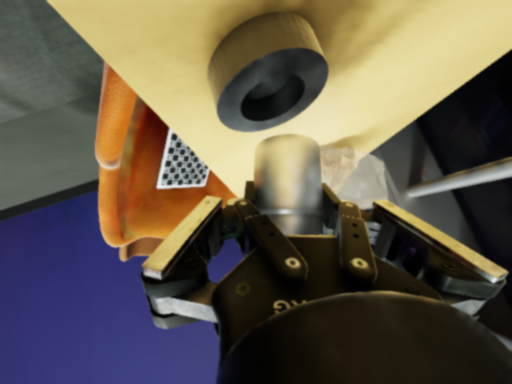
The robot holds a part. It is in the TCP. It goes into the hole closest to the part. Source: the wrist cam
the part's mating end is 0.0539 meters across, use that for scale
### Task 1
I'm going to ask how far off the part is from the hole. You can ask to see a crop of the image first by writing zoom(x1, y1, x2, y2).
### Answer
zoom(170, 20, 440, 290)
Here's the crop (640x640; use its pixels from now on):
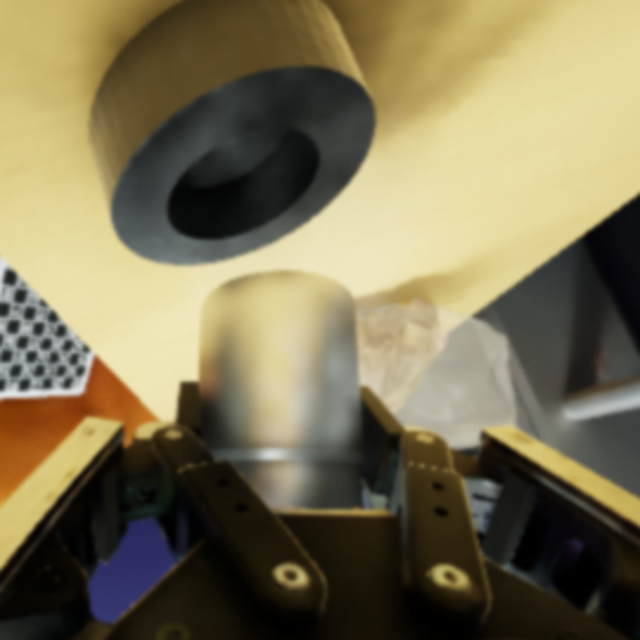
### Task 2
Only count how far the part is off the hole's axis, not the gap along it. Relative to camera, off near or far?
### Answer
Far
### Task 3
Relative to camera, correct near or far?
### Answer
Near
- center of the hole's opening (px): (243, 192)
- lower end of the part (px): (275, 297)
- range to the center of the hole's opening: 18.4 cm
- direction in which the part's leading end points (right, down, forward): [0.01, -0.99, 0.16]
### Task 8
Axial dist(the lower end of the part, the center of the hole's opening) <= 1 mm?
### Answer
no
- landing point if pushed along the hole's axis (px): (241, 205)
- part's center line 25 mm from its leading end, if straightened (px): (299, 362)
